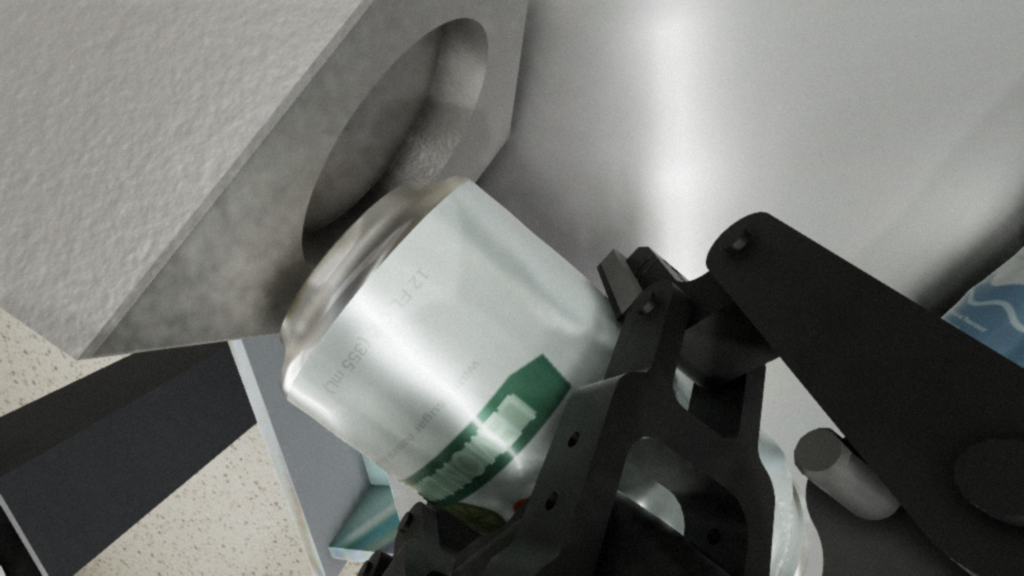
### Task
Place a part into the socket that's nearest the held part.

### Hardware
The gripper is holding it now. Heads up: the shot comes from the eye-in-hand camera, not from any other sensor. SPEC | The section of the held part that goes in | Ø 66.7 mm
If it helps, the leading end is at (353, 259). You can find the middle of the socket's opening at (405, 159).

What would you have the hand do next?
Tilt the part's back end 3.4° toward the top of the picture and 4.2° nearer to the camera, pivoting on its leading end. Move the part 27.1 mm toward the top of the picture and 2.7 mm nearer to the camera. Then slide it straight in.

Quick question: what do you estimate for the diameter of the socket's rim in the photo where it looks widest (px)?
298 px

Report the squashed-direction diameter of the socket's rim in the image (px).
105 px

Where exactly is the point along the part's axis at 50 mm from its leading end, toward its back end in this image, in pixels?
(511, 384)

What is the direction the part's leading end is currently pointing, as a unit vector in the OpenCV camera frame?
[-0.77, -0.63, -0.09]

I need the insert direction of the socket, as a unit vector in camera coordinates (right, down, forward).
[-0.81, -0.59, -0.02]

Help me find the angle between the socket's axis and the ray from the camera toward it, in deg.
71.5°

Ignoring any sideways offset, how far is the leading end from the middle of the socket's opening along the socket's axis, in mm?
3.3 mm

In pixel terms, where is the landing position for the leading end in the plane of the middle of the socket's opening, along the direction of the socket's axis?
(342, 251)
